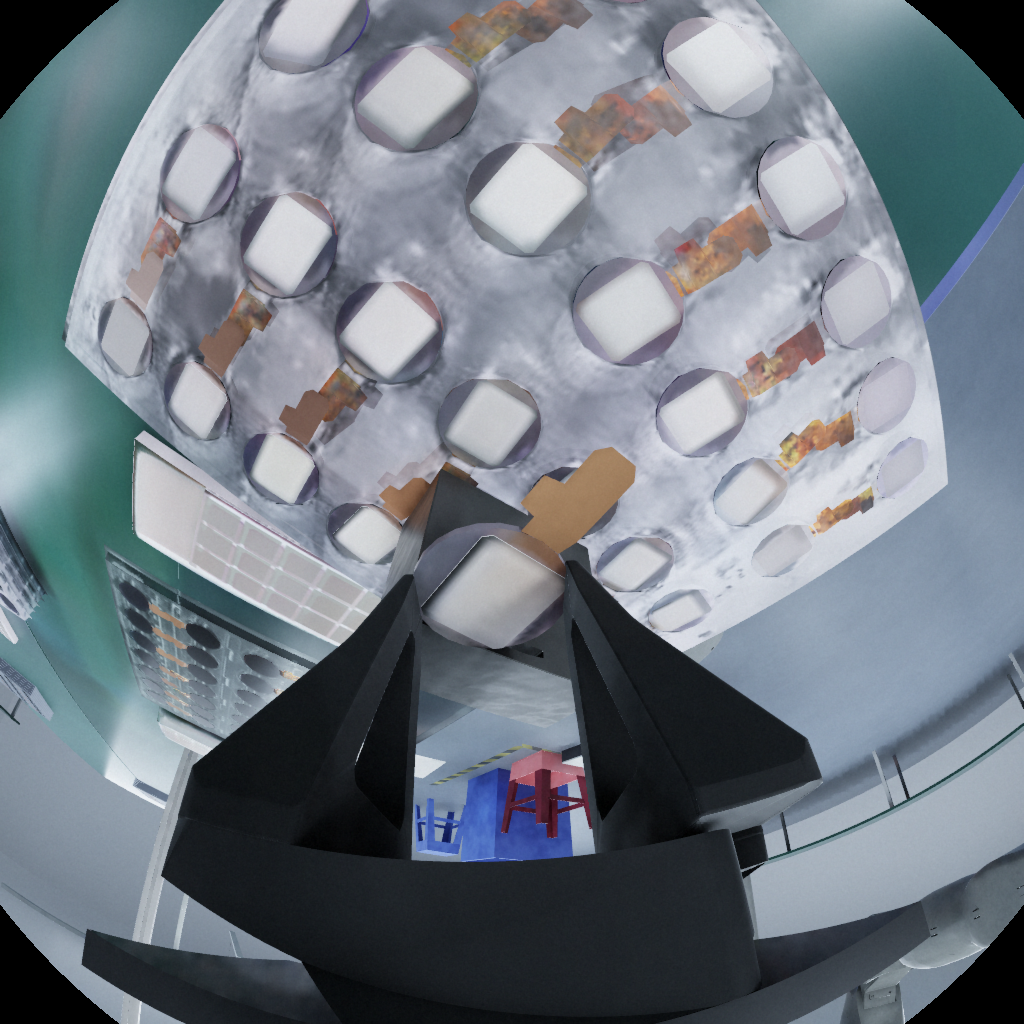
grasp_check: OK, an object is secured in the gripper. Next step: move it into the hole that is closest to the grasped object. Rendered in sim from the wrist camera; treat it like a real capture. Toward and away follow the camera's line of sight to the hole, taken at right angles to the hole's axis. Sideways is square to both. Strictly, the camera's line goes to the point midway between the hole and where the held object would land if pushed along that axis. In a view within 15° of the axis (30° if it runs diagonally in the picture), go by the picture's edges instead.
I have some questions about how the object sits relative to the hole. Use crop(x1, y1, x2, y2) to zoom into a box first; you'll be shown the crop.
crop(190, 360, 730, 900)
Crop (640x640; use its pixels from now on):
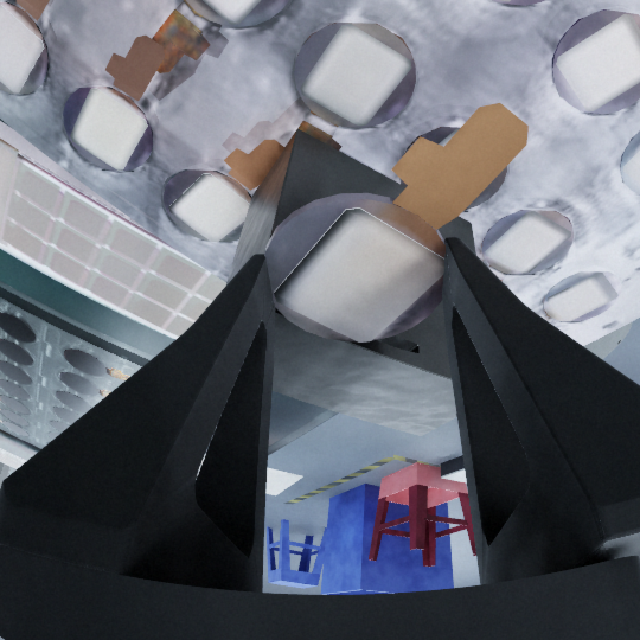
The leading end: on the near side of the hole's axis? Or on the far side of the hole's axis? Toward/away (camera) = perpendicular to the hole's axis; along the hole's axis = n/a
near side
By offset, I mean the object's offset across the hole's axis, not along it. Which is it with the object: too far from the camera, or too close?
Too close to the camera, 19.7 mm.
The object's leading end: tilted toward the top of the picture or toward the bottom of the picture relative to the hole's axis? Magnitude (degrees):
down, 3°
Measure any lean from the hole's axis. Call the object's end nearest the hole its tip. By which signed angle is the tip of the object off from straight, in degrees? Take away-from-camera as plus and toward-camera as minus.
-7°
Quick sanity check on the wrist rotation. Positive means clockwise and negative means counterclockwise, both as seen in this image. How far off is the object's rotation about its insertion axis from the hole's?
2°
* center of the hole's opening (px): [357, 326]
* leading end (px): [308, 328]
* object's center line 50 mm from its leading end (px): [440, 184]
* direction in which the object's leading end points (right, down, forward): [-0.58, 0.70, 0.41]
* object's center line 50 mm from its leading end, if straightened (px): [438, 200]
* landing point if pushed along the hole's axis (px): [296, 340]
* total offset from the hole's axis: 21.4 mm
